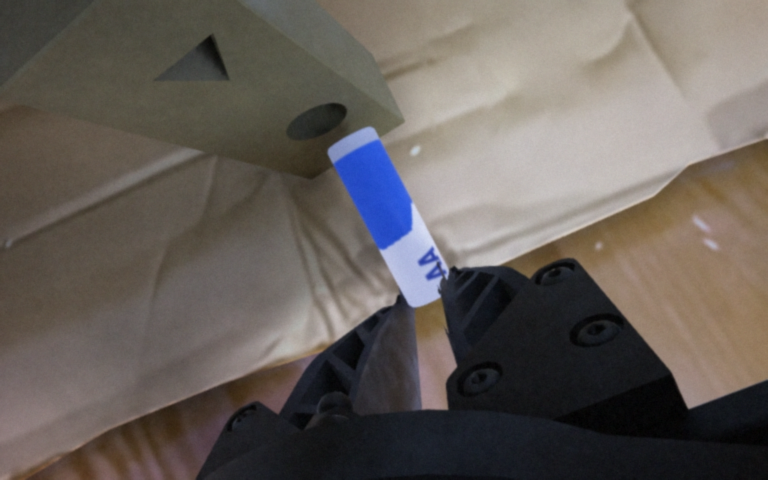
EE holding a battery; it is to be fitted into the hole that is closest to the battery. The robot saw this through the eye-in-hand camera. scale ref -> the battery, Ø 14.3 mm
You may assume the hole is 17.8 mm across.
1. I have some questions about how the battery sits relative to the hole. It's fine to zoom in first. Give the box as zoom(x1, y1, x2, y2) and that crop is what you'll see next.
zoom(150, 10, 480, 340)
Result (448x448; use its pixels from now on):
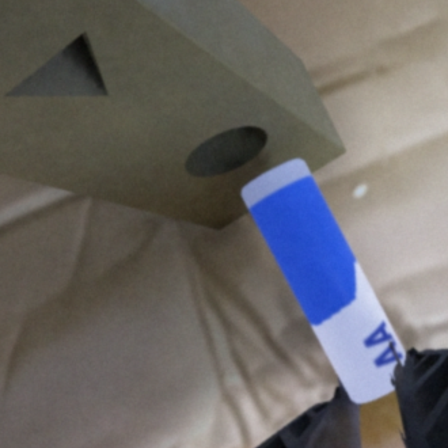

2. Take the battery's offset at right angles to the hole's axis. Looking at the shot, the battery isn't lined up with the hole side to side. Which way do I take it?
Left

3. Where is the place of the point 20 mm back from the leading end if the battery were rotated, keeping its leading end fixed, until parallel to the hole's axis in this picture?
(311, 262)

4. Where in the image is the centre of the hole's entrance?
(226, 152)

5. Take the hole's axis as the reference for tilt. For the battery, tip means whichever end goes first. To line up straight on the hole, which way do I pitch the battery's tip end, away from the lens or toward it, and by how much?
Away from the lens, 14°

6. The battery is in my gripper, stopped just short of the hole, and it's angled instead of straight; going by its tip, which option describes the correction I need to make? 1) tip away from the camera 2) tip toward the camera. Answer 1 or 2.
1

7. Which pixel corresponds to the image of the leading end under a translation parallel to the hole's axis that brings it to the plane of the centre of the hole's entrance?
(254, 139)

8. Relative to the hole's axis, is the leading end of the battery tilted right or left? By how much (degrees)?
3° left

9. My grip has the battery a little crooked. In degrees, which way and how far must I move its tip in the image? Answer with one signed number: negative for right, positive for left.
-3°

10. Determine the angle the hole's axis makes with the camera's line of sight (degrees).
65

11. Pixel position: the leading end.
(270, 173)

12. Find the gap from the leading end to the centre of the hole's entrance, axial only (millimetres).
8.0
